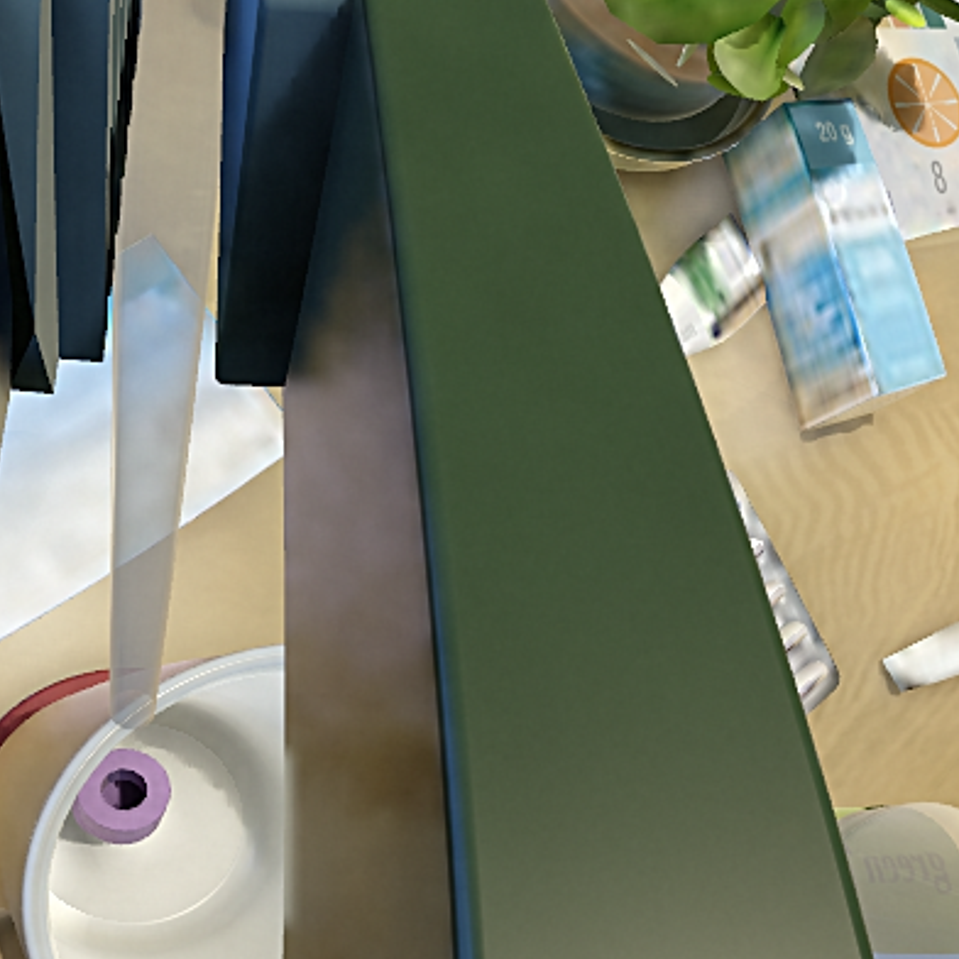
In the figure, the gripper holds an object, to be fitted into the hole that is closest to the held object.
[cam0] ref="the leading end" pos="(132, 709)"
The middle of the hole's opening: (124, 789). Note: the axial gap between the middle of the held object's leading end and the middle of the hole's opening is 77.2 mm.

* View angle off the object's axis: 15.1°
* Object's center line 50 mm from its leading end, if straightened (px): (140, 636)
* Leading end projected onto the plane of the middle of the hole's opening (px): (124, 773)

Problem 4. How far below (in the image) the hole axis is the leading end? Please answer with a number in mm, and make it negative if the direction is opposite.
-3.7

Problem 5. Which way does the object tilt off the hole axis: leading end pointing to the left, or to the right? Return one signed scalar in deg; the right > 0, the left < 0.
+0.2

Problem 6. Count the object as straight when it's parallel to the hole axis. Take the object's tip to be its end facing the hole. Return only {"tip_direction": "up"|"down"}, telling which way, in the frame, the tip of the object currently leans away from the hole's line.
{"tip_direction": "down"}

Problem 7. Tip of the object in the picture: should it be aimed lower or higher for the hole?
higher
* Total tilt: 3.8°
